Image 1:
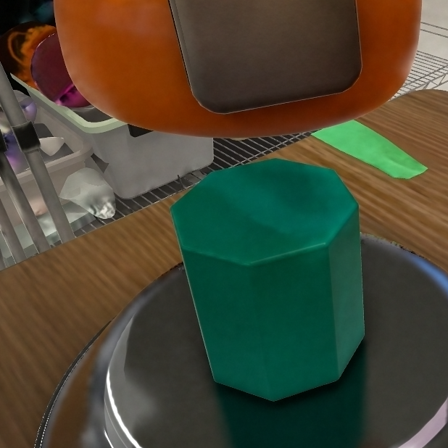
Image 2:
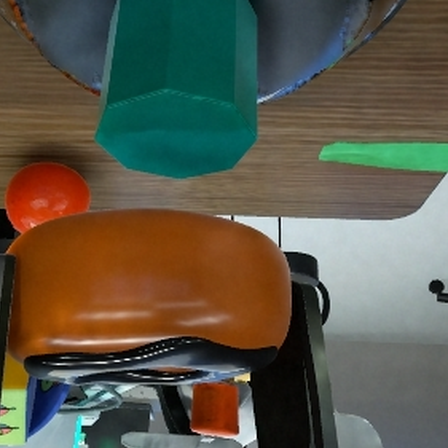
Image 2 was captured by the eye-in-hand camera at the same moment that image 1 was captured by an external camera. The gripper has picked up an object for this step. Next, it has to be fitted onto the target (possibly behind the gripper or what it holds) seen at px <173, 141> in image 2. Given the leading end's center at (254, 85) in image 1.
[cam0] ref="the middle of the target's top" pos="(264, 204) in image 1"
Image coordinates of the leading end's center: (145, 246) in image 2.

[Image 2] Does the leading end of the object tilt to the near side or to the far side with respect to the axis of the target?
near side

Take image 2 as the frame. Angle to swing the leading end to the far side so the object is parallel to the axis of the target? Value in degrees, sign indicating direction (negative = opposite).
4

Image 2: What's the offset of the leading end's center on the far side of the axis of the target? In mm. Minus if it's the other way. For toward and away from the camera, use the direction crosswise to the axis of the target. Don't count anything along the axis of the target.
-0.5

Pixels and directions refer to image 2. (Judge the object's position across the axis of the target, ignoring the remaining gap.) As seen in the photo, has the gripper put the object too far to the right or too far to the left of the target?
It has put it too far to the left.

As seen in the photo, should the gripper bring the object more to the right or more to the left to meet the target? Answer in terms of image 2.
It should bring it more to the right.

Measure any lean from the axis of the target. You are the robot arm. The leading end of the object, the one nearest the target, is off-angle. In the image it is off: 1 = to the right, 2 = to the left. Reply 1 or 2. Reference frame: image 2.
2

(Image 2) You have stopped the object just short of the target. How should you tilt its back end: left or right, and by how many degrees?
Left, 4°
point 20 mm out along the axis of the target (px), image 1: (251, 118)
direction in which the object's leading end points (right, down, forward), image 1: [0.01, 0.86, 0.52]
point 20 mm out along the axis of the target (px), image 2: (168, 214)
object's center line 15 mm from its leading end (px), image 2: (144, 313)
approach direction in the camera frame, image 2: [0.08, -0.90, 0.43]
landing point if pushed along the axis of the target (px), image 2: (155, 138)
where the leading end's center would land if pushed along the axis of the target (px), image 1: (272, 214)
